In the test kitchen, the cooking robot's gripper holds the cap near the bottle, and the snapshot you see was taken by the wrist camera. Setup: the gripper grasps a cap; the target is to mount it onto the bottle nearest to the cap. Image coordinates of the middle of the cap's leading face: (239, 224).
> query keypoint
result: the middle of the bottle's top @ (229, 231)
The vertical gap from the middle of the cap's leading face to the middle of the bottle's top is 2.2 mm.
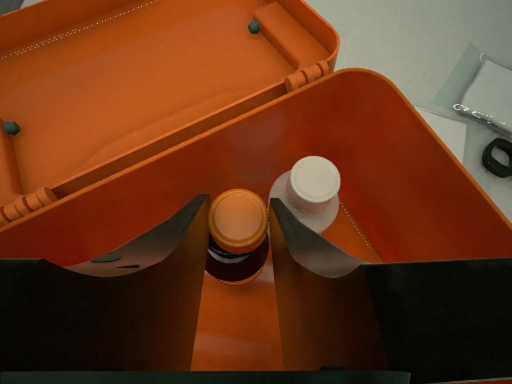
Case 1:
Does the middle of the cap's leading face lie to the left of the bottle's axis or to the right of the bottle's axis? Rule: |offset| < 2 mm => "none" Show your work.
Lower end at (239, 224), bottle at (229, 231)
Gap along the axis ≈ 2.2 mm
Pushed straight on, it lands at (239, 225)
Its miss has a component of 10.1 px to the right
Scale that way ≈ 1.95 px/mm
Offset = 10.1 / 1.95 = 5.2 mm
Answer: Right
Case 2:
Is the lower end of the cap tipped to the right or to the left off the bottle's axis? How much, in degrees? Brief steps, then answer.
Lower end at (239, 224)
10 mm back along its center line: (238, 220)
If it were straight, that would be at (238, 219)
The difference has a component of 0.1 px to the left
At about 2.09 px/mm, that's 0.1 / 2.09 = 0.0 mm
Its top leans asin(0.0 / 10) = 0° that way
Answer: 0°
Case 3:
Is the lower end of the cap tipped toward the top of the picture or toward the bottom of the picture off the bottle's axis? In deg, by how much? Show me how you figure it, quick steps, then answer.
Lower end at (239, 224)
10 mm back along its center line: (238, 220)
If it were straight, that would be at (238, 219)
The difference has a component of 0.3 px toward the bottom of the picture
At about 2.04 px/mm, that's 0.3 / 2.04 = 0.1 mm
Its top leans asin(0.1 / 10) = 1° that way, so its lower end points toward the top of the picture
Answer: Up, 1°
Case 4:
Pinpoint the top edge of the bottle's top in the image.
(229, 208)
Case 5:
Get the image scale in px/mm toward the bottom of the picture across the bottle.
1.9
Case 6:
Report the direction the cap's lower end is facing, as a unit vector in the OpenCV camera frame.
[-0.01, 0.32, 0.95]
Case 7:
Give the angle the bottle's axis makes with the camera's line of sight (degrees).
13°
